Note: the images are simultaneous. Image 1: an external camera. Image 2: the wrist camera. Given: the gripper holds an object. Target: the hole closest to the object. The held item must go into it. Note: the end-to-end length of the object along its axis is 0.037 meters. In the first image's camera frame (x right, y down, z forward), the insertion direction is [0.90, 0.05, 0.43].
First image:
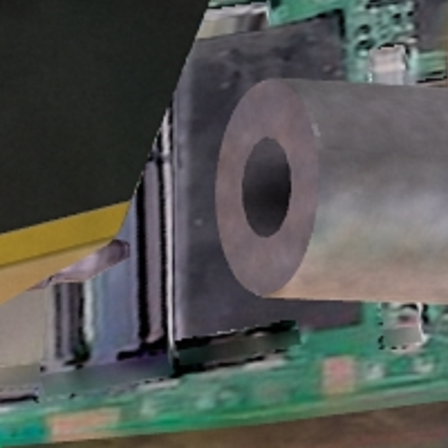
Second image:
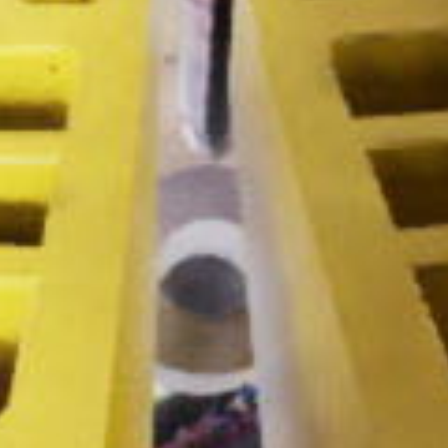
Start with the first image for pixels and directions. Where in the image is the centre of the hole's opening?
(266, 187)
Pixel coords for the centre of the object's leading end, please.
(127, 249)
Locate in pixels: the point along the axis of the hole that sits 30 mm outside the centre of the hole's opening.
(35, 176)
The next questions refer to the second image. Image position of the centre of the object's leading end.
(213, 156)
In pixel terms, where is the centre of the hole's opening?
(209, 267)
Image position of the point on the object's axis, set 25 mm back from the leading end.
(218, 31)
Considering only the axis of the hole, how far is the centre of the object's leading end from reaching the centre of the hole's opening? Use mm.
15.4 mm
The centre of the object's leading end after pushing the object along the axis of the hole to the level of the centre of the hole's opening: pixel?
(208, 191)
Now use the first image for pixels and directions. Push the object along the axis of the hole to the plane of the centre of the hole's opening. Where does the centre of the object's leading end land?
(243, 254)
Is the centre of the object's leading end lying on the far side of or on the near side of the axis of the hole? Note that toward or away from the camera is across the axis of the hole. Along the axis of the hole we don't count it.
far side
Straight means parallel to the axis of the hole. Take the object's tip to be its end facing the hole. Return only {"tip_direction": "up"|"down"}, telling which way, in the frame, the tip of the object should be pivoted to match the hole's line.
{"tip_direction": "down"}
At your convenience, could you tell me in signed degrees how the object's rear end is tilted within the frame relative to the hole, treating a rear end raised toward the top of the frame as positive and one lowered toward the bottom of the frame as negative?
-9°
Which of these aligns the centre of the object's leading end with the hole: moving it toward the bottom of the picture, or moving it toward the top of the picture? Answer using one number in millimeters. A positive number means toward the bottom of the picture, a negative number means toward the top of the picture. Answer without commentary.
-7.9
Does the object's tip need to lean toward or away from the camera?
It needs to lean away from the camera.
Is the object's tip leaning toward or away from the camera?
It's leaning toward the camera.
